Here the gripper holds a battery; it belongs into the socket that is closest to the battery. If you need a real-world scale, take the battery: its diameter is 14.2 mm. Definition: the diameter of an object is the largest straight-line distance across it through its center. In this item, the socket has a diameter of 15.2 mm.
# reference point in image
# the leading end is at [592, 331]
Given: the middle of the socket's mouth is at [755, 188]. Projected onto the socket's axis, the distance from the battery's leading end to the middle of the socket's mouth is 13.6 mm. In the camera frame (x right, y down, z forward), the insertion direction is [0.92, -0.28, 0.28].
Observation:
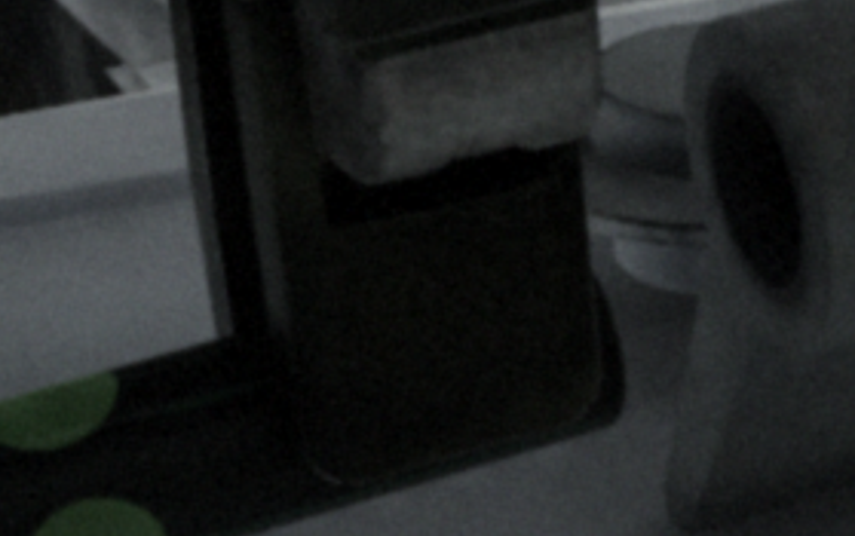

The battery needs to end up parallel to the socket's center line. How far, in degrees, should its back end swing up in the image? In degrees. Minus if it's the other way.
0
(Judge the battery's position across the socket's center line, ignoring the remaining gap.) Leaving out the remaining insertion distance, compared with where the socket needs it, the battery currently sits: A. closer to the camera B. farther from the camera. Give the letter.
B
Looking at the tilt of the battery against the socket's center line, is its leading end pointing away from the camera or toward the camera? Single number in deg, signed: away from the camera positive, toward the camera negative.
0
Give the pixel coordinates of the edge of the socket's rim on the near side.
[791, 177]
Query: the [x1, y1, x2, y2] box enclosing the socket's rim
[711, 87, 801, 288]
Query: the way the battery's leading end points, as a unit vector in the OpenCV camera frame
[0.92, -0.28, 0.29]
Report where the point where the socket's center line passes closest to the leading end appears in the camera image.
[584, 236]
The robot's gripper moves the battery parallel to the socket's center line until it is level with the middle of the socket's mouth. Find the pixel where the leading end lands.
[760, 283]
